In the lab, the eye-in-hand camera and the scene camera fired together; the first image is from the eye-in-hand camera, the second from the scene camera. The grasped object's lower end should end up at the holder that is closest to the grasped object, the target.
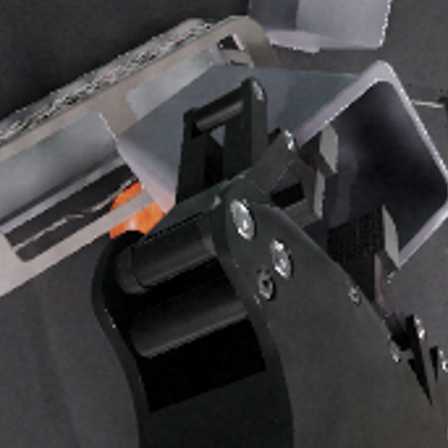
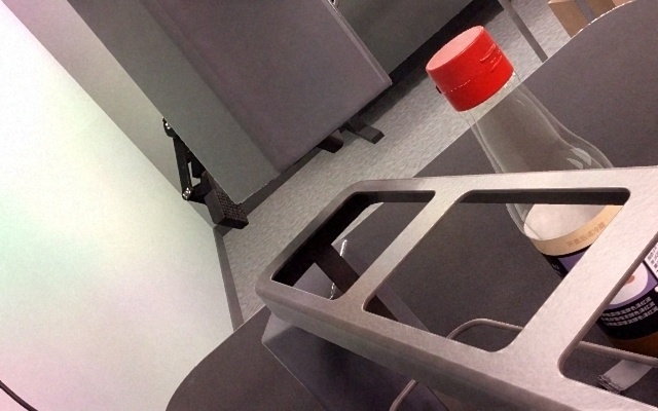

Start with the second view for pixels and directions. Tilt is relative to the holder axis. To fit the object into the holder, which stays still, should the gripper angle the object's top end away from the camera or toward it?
Angle the top end 11 degrees toward the camera.

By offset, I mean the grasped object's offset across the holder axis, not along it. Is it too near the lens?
Yes

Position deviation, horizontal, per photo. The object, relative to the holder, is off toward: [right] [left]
Right
